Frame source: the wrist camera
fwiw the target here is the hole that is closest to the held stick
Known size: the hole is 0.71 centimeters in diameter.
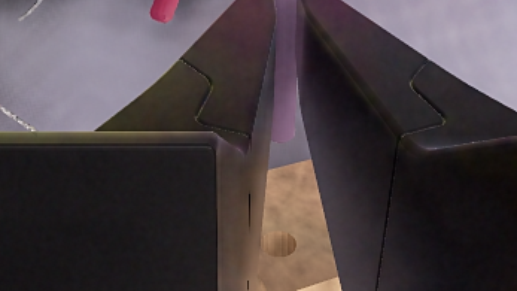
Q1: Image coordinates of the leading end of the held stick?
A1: (279, 137)

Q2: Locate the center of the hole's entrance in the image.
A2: (278, 243)

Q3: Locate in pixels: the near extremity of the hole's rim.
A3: (278, 257)

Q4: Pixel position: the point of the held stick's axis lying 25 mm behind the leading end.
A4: (283, 11)

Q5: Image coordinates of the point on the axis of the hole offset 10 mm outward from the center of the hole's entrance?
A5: (279, 202)

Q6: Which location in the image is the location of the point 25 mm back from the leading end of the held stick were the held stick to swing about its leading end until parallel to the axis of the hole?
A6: (281, 12)

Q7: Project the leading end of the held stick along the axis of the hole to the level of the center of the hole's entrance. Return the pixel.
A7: (278, 250)

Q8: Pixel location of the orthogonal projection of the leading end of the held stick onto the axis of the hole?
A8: (279, 131)

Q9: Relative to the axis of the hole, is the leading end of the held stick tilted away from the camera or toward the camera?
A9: Toward

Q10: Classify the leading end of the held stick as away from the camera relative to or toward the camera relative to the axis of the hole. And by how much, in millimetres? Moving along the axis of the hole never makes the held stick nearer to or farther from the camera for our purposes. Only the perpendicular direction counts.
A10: Toward, 1.7 mm

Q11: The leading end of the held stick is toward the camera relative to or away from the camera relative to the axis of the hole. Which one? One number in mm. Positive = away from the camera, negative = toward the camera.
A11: -1.7

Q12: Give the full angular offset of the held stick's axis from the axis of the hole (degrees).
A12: 2 degrees
